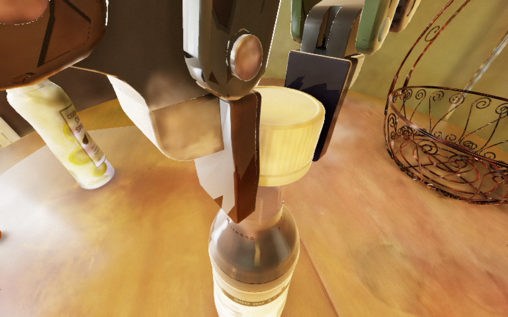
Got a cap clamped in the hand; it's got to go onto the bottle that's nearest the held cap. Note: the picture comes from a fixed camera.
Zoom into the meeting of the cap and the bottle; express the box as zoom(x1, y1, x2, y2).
zoom(170, 70, 350, 250)
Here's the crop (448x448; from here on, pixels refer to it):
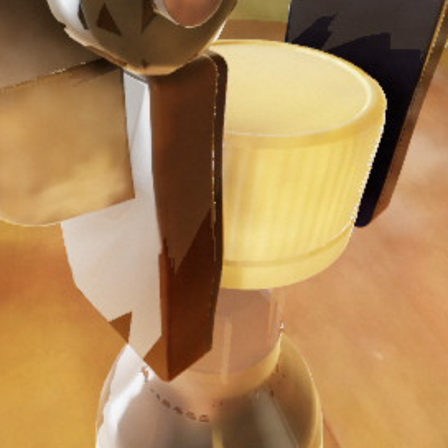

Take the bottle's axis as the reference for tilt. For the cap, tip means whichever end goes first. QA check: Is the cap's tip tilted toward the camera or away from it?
The tip is tilted 2° toward the camera.

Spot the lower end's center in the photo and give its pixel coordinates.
(238, 207)

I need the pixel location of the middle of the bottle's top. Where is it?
(209, 256)

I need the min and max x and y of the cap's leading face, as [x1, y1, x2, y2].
[127, 150, 351, 290]

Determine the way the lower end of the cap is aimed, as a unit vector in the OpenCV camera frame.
[-0.02, 0.77, 0.63]

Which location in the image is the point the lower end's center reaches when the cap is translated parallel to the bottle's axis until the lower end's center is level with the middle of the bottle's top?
(234, 256)

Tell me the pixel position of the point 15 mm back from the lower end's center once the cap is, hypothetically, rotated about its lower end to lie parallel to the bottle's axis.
(245, 117)
